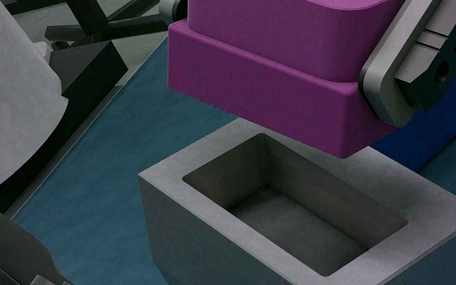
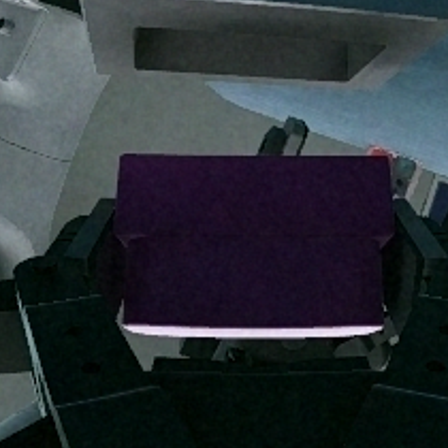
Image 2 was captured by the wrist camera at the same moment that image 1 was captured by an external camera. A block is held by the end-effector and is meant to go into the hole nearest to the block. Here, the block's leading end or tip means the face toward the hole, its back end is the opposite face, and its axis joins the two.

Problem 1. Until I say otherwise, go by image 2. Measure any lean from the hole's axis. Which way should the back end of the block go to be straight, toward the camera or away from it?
Away from the camera, by 11.3°.

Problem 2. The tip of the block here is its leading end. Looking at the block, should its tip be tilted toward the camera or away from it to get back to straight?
toward

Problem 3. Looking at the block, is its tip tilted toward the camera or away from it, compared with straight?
away

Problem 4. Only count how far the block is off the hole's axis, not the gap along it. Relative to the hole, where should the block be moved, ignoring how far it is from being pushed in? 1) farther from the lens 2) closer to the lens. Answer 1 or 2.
1

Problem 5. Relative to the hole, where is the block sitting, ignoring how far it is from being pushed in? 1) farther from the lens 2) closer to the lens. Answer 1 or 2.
2

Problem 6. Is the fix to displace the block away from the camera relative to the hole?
Yes

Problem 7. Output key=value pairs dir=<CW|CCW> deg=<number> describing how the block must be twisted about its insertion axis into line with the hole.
dir=CW deg=9.6

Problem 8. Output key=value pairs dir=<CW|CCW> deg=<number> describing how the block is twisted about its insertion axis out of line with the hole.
dir=CCW deg=9.6

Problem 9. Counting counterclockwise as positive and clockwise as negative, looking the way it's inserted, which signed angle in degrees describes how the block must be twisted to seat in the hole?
-9.6°
